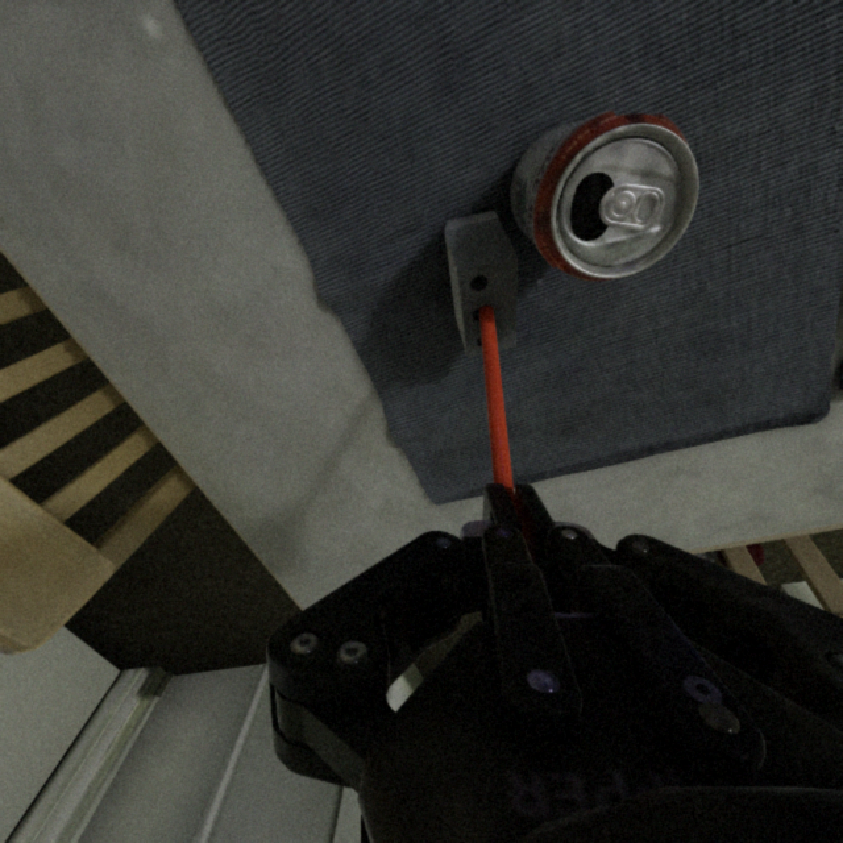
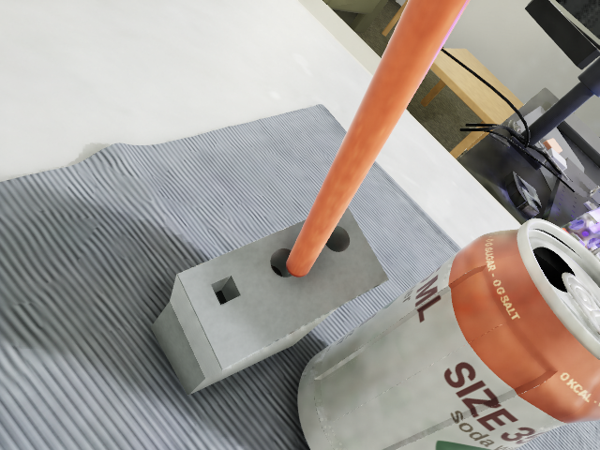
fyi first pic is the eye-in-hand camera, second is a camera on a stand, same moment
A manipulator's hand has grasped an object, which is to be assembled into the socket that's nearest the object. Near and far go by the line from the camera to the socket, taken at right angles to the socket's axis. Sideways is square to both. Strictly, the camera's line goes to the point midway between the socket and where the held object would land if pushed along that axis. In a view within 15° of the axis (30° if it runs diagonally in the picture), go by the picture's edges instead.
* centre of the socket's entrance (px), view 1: (481, 314)
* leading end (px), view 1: (486, 310)
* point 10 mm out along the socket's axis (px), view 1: (484, 325)
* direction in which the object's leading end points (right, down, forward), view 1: [0.02, -0.82, 0.57]
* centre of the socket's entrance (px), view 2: (284, 262)
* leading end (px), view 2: (297, 266)
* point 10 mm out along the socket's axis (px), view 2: (293, 253)
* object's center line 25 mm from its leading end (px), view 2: (316, 230)
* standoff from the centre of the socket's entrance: 0.7 mm
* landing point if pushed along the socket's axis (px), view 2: (296, 267)
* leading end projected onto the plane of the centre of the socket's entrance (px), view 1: (485, 309)
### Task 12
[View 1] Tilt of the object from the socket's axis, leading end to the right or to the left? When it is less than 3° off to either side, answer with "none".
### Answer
right
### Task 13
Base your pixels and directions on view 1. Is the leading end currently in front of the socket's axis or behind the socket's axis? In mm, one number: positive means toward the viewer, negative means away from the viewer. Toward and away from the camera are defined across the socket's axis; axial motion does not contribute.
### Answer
2.4
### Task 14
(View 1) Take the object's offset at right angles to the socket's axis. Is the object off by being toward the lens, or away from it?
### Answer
Toward the lens, 2.4 mm.
